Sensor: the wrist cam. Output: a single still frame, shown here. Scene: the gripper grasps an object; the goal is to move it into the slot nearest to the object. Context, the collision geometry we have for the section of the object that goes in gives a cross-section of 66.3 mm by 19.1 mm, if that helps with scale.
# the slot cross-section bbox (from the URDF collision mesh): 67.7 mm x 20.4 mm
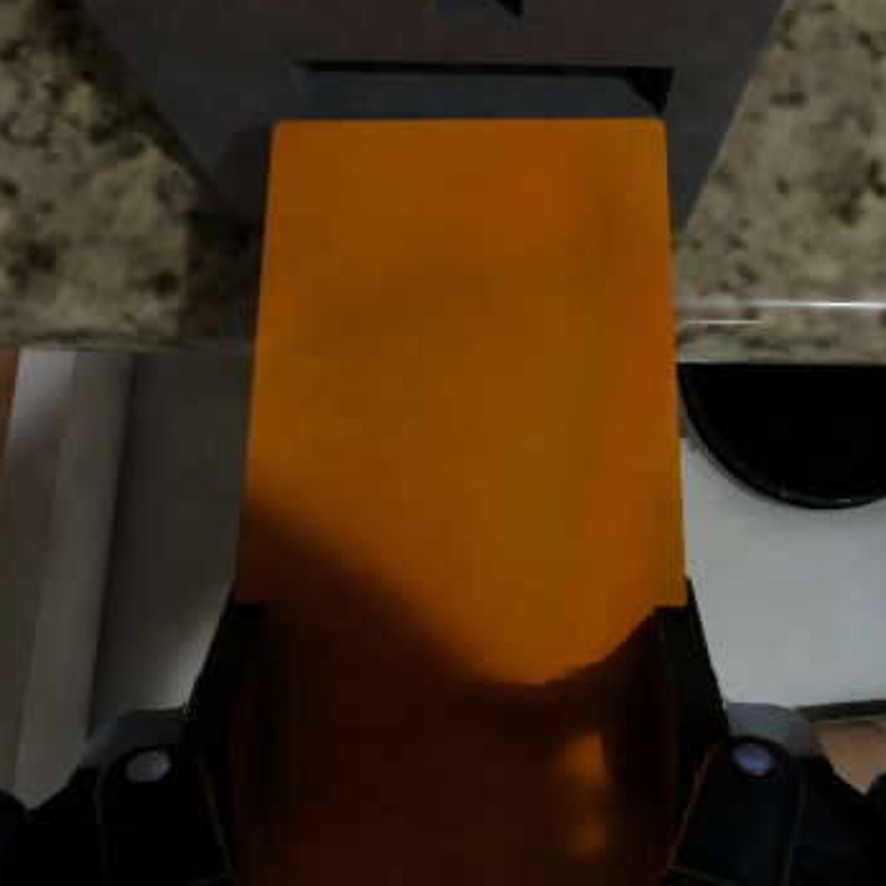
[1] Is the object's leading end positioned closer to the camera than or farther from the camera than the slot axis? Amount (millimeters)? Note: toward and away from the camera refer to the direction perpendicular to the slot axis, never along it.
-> closer, 3.6 mm
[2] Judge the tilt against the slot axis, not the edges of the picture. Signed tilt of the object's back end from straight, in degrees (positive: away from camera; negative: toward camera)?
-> +2°
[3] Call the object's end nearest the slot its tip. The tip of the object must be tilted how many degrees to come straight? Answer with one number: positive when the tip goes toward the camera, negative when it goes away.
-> -2°
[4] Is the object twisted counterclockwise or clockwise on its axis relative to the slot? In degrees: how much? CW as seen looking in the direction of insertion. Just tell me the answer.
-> 0 deg
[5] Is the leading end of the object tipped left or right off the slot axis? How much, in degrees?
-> left, 1 deg
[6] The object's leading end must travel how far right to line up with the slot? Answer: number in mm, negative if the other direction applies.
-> 1.6
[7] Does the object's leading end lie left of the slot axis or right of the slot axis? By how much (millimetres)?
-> left, 1.6 mm
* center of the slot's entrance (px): (482, 89)
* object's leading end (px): (471, 135)
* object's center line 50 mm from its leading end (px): (469, 423)
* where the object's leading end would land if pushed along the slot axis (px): (473, 79)
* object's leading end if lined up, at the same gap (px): (480, 144)
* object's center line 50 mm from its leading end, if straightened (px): (462, 422)
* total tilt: 2 deg
